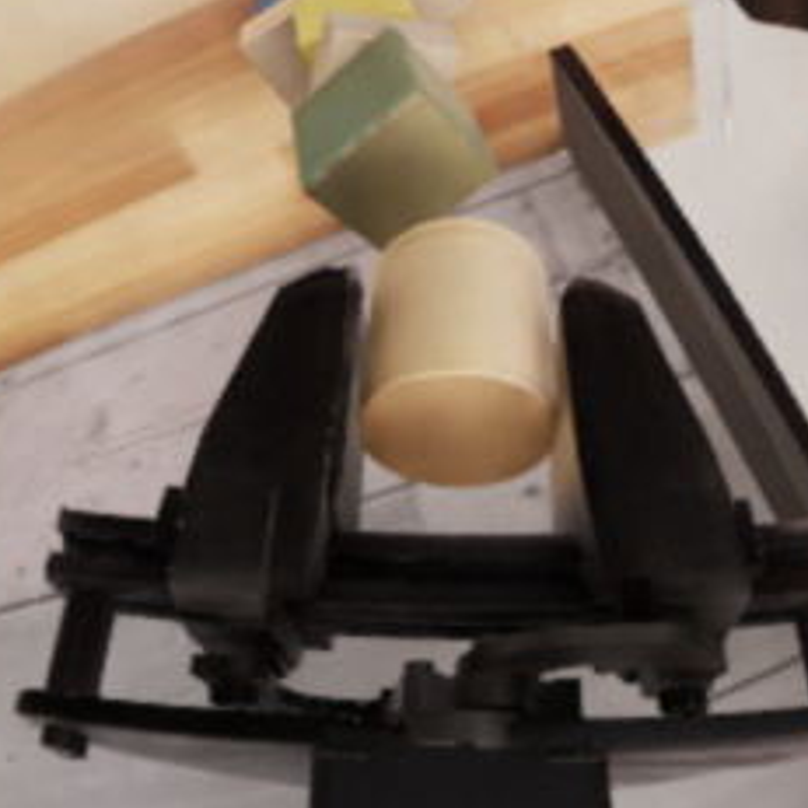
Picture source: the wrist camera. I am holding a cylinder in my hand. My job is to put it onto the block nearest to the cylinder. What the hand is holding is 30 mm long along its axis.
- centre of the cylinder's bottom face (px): [460, 282]
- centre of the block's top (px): [403, 181]
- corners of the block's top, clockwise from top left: [298, 191], [420, 87], [504, 173], [391, 262]
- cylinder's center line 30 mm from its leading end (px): [457, 434]
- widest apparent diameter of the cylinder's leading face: 171 px
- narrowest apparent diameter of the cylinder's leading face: 123 px
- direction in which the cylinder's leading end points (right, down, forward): [-0.03, -0.70, 0.71]
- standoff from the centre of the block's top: 30.8 mm
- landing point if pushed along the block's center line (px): [420, 176]
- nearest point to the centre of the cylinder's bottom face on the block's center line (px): [440, 288]
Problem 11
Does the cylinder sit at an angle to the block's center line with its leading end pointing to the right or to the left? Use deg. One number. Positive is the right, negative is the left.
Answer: +15.2
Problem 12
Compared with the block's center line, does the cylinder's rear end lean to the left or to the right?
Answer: left
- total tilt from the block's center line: 15.5°
